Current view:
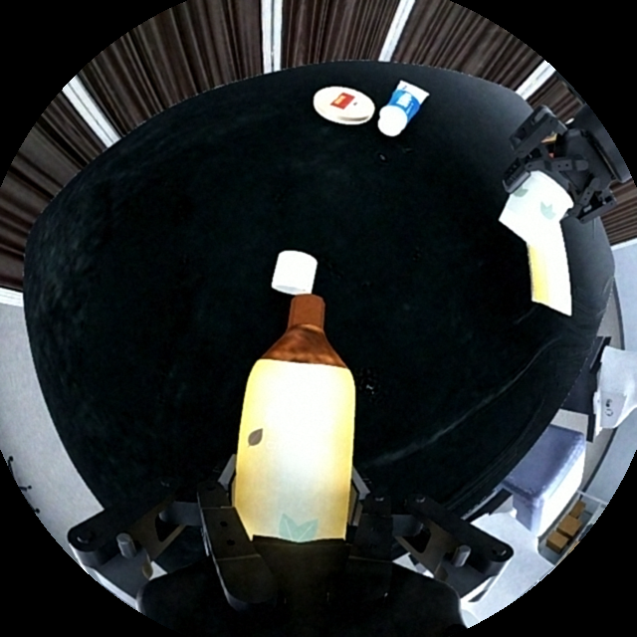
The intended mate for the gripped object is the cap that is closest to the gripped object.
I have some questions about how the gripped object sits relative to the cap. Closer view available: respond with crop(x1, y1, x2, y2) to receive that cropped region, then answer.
crop(230, 240, 410, 420)
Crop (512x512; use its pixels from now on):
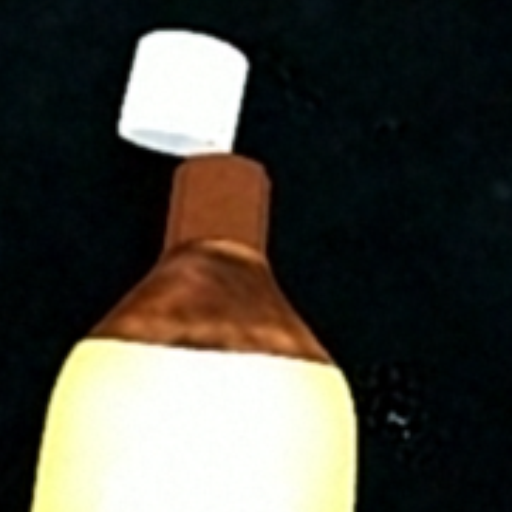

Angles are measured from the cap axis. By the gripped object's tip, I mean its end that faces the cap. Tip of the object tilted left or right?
Left

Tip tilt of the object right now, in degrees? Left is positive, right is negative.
+4°

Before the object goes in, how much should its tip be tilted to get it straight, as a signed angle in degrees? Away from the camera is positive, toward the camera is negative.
-20°

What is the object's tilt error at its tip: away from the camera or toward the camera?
The tip is off by 20° away from the camera.

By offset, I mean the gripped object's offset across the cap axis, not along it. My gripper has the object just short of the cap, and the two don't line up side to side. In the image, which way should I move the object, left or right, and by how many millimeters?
Left, 13.8 mm

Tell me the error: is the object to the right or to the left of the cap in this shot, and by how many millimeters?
To the right, 13.8 millimeters

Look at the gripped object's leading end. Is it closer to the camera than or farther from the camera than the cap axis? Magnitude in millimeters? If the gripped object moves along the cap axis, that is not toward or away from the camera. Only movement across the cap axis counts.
Can't tell exactly from this view: somewhere between 17.0 mm closer and 2.0 mm closer. A closer look or another angle would help.

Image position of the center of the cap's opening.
x=173, y=143

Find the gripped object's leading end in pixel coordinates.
x=222, y=176

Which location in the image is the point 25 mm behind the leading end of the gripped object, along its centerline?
x=213, y=271

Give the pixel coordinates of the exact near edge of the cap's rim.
x=173, y=132

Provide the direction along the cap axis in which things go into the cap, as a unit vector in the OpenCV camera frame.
[0.19, -0.98, 0.11]

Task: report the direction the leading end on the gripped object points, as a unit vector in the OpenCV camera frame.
[0.07, -0.90, 0.43]

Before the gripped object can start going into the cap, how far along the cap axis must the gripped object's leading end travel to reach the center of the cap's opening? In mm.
7.0 mm

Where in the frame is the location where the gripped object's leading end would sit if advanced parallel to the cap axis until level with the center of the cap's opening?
x=228, y=148

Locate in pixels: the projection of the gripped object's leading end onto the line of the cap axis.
x=167, y=169

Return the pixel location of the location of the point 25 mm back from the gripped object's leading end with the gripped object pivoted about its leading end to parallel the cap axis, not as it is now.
x=202, y=277
